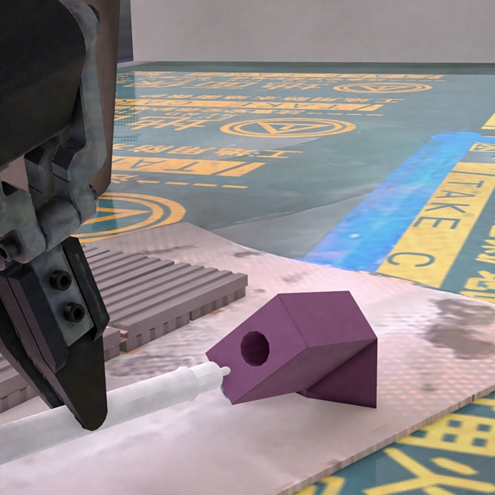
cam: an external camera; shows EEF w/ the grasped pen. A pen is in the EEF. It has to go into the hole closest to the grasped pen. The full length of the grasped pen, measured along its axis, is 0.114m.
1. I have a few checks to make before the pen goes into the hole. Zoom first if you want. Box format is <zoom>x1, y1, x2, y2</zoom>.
<zoom>120, 270, 320, 470</zoom>
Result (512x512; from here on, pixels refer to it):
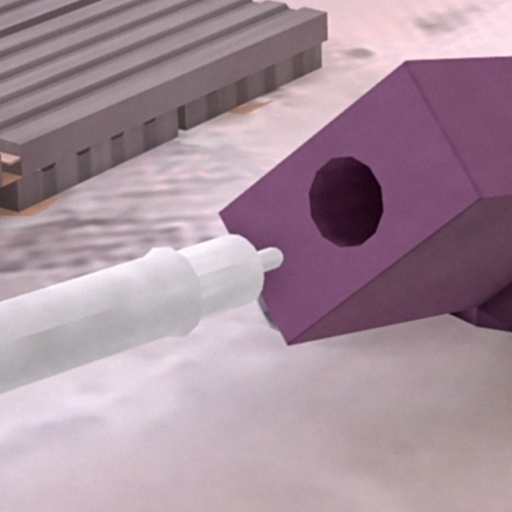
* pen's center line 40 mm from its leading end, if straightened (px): [80, 285]

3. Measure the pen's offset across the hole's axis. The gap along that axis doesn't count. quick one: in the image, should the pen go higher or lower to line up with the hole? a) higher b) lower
a

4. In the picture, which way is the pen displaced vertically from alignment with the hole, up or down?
Down
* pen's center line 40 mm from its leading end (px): [60, 327]
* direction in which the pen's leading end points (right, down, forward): [0.65, -0.12, 0.75]

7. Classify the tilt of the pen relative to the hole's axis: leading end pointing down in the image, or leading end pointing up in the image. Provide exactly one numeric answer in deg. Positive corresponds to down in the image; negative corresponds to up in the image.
-7

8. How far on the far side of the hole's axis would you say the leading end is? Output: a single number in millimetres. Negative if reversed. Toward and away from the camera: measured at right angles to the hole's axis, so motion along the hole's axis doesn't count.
1.8

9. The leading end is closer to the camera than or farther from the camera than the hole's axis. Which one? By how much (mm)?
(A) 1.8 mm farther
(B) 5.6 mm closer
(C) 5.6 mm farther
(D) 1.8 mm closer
A
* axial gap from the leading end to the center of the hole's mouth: 14.3 mm
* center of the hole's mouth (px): [345, 201]

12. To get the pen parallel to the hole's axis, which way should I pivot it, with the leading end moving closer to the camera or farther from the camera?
farther

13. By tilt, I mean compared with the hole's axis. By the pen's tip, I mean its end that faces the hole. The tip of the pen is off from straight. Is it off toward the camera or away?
toward
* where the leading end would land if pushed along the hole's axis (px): [341, 246]
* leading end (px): [279, 255]
